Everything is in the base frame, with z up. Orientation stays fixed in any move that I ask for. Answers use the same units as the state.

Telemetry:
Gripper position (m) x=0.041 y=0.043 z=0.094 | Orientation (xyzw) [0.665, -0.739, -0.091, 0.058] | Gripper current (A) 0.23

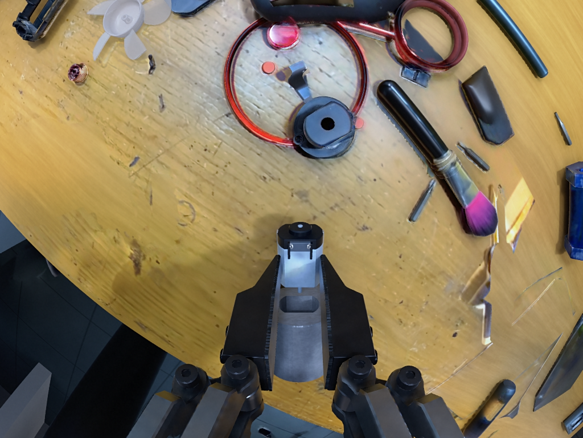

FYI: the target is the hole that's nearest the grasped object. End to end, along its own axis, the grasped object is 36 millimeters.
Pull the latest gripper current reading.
0.23 A
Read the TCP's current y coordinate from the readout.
0.043 m
